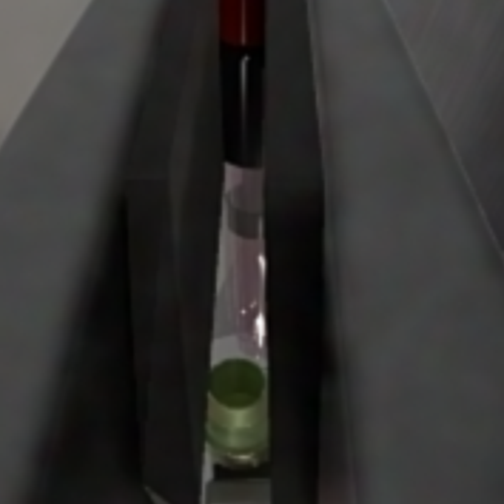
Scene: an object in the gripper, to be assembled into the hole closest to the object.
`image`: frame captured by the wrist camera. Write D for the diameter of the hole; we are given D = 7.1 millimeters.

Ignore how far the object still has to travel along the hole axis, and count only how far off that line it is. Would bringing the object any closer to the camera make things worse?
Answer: No
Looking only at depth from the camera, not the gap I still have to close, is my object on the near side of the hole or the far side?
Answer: It's on the far side.
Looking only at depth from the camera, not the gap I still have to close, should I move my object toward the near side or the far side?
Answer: Toward the near side.
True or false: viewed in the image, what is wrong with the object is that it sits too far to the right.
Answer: True
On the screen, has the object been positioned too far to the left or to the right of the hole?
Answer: It has been positioned too far to the right.
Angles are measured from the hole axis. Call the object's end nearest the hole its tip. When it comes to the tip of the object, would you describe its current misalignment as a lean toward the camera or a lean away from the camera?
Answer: Toward
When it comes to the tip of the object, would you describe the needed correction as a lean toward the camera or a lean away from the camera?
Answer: Away
